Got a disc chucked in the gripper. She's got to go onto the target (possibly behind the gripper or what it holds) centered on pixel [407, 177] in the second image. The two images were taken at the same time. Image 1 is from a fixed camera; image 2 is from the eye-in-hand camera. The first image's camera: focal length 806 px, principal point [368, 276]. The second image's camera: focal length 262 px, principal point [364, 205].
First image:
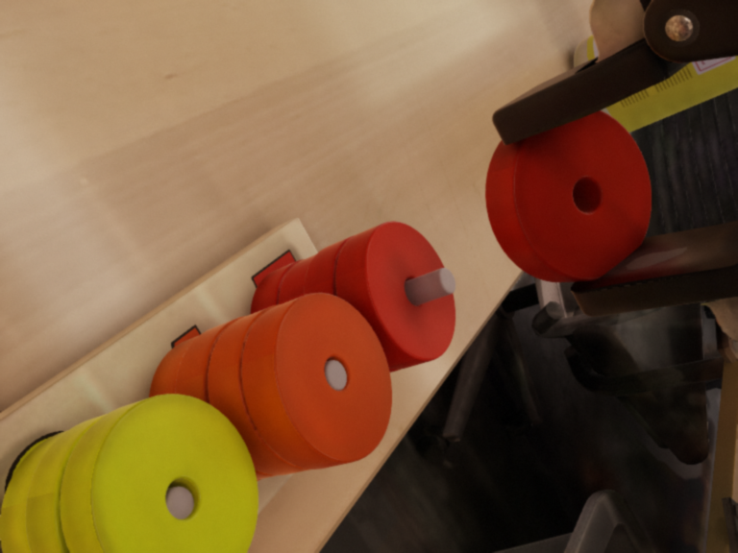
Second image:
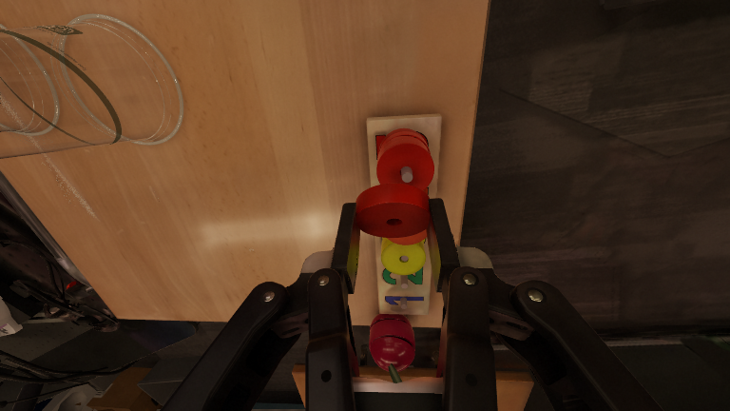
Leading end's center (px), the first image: [554, 198]
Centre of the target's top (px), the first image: [448, 280]
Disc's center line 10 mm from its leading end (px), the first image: [585, 192]
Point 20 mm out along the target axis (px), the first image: [518, 255]
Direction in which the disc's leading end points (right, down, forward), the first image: [-0.43, 0.04, 0.90]
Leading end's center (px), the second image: [392, 204]
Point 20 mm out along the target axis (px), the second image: [409, 192]
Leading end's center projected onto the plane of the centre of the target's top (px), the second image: [391, 177]
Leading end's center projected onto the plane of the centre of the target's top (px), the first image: [431, 246]
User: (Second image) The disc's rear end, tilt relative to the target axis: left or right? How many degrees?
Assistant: 2° left
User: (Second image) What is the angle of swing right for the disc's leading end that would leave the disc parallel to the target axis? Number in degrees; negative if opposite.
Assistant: -2
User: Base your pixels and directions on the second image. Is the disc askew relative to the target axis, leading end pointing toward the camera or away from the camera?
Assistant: Toward
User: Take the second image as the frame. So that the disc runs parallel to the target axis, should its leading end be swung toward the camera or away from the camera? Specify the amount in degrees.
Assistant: 30° away
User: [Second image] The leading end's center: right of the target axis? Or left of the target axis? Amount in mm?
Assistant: 9.3 mm left
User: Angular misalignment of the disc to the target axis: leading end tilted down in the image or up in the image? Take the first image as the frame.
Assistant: Up
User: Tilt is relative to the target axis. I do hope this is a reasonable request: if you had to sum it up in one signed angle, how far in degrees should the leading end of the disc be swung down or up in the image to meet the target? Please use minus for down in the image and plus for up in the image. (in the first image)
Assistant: -7°
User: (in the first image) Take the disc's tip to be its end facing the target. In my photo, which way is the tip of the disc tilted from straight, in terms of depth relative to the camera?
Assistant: Away from the camera
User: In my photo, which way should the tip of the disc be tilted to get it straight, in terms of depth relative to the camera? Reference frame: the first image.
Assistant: Toward the camera
